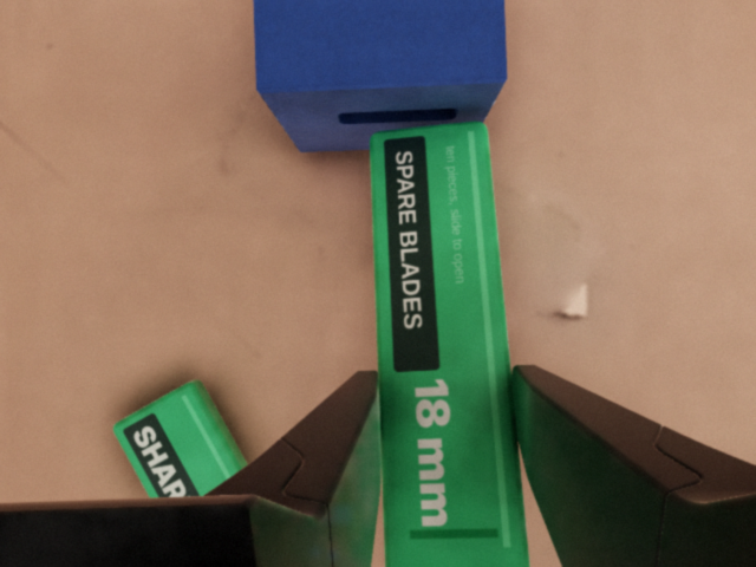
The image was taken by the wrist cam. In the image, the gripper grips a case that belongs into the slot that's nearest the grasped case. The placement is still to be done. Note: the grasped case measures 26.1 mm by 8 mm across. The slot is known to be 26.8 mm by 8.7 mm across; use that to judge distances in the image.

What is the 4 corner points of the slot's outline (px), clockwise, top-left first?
(336, 113), (459, 108), (455, 119), (340, 124)
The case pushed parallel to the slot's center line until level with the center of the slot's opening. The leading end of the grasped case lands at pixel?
(427, 114)
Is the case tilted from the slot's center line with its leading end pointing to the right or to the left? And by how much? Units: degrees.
left, 1°
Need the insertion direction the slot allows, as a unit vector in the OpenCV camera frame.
[-0.04, -1.00, 0.01]
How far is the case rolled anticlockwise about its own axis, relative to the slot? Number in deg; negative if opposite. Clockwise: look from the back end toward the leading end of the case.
+6
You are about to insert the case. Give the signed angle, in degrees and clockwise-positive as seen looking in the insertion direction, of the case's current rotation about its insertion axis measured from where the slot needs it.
-6°
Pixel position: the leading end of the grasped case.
(427, 131)
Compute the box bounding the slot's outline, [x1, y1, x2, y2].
[336, 108, 459, 124]
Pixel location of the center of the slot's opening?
(397, 116)
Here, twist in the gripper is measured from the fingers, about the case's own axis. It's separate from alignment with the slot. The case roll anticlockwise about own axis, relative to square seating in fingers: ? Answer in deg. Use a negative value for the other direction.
+6
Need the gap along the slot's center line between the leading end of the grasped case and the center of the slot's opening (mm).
3.9 mm
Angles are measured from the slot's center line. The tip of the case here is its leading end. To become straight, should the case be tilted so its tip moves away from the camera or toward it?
It should be tilted so its tip moves toward the camera.
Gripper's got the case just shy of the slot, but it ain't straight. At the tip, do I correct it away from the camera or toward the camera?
Toward
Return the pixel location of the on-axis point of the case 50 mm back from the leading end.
(442, 353)
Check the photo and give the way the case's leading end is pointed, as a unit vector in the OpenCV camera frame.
[-0.04, -0.96, 0.26]
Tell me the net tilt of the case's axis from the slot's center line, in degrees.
15°
